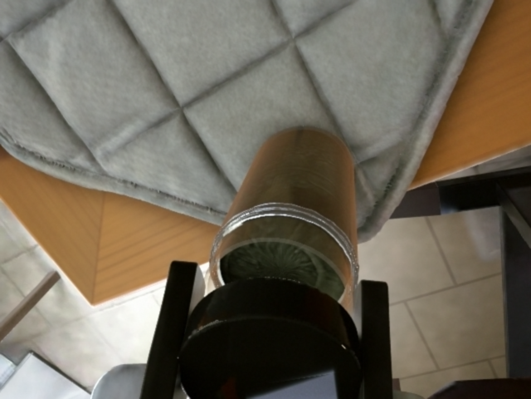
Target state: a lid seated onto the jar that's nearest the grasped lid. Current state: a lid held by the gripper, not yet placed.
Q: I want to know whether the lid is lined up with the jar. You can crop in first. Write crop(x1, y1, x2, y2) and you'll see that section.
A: crop(120, 129, 390, 399)
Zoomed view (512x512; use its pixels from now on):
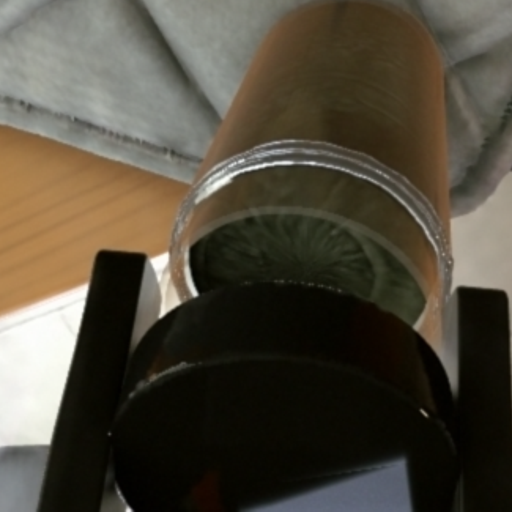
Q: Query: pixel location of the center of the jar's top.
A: (295,327)
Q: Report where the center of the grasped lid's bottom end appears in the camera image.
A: (287,402)
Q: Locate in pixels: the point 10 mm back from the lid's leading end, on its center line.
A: (281,465)
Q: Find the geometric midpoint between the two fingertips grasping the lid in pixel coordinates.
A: (296,280)
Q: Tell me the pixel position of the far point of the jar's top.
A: (274,428)
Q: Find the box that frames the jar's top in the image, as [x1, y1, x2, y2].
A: [156, 205, 442, 432]
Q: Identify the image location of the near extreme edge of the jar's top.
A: (319,208)
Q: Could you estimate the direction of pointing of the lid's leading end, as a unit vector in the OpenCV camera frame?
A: [0.08, -0.52, 0.85]
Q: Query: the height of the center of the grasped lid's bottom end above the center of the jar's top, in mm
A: 5.2
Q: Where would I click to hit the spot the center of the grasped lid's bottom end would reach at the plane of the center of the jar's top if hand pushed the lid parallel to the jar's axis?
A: (292,375)
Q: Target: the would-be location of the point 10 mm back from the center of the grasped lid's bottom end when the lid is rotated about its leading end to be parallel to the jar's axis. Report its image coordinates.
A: (275,460)
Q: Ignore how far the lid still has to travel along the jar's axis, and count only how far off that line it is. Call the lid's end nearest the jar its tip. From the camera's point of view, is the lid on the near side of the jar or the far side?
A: The far side.
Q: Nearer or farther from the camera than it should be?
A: farther
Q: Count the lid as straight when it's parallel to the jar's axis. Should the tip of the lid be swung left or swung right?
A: It should be swung right.
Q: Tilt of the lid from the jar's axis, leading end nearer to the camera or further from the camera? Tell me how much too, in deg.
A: 3° nearer
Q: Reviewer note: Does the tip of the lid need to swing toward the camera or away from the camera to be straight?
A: The tip needs to swing 3° away from the camera.
